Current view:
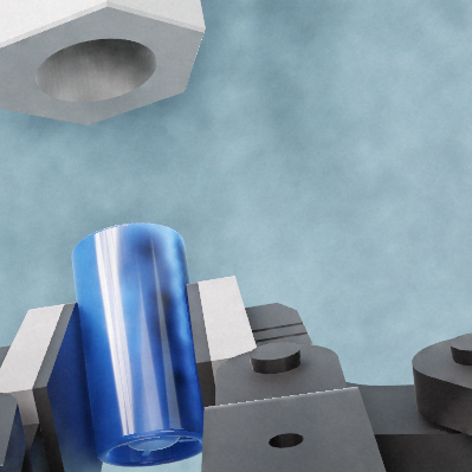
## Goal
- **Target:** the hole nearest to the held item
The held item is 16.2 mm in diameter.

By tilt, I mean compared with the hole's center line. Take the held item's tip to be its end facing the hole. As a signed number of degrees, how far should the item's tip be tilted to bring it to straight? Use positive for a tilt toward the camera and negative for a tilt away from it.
+7°
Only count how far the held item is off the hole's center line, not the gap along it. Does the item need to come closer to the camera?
No.
